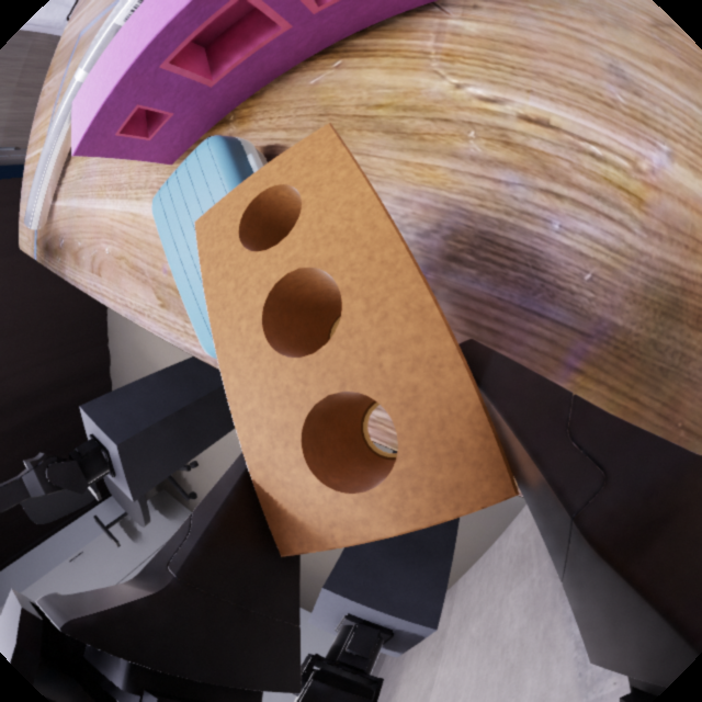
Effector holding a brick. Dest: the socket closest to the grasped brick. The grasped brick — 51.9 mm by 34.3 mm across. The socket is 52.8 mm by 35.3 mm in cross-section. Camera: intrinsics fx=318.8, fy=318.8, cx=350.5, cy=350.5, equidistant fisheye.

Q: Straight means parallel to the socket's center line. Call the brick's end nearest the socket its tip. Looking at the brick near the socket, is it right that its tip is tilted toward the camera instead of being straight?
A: No

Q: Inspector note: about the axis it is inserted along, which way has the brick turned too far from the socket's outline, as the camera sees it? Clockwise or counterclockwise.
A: clockwise

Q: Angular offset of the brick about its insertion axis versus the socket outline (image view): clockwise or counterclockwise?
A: clockwise

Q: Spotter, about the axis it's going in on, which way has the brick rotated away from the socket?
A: Clockwise

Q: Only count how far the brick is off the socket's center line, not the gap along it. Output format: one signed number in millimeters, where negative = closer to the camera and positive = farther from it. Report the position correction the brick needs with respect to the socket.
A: 25.3

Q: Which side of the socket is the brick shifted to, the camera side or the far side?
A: The camera side, 25.3 mm.

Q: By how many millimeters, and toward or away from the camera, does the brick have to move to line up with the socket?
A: 25.3 mm away from the camera.
